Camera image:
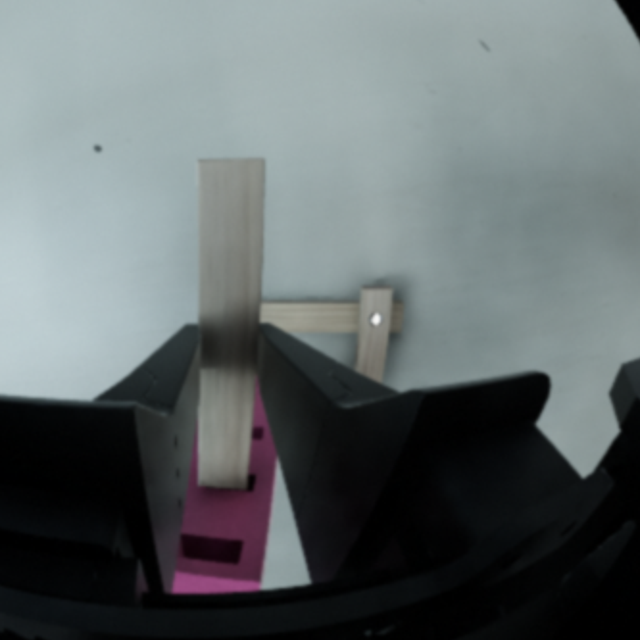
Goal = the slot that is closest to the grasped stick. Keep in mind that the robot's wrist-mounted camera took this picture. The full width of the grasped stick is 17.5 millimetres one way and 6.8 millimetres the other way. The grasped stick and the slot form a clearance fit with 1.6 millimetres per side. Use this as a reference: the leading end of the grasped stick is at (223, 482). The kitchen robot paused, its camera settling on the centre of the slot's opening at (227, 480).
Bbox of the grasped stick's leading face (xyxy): [198, 475, 246, 489]
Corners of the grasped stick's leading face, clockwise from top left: (200, 475), (246, 477), (246, 489), (198, 487)
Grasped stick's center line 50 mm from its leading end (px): (227, 366)
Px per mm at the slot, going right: 2.7
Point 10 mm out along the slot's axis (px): (226, 461)
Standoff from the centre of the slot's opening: 1 mm
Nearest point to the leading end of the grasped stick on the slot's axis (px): (227, 478)
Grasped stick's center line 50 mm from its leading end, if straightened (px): (216, 362)
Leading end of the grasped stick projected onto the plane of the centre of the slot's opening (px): (223, 484)
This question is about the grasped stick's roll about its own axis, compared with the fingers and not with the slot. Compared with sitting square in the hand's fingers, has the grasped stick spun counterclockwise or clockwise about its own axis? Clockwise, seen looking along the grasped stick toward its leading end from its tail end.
Clockwise
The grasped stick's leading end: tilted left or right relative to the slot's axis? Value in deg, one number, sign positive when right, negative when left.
-4
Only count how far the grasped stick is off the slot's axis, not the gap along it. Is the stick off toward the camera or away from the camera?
toward the camera
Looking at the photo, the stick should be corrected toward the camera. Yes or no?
No
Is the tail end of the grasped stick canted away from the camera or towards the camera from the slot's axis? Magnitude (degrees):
Towards, 4 deg
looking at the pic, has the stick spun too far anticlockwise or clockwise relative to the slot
anticlockwise
